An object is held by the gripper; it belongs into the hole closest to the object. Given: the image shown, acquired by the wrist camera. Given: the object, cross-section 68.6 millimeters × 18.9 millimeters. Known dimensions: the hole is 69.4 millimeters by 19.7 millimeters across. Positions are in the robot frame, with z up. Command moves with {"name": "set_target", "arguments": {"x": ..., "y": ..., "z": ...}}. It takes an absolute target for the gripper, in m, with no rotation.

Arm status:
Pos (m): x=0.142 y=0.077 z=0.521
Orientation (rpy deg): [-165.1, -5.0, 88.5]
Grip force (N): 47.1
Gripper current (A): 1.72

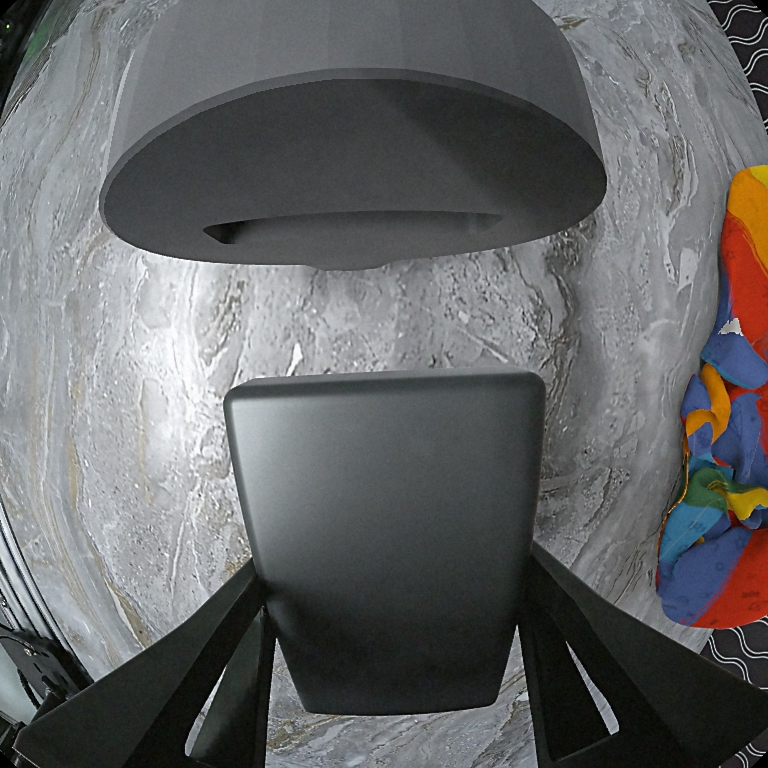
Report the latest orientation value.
[-165.1, -5.0, 88.5]
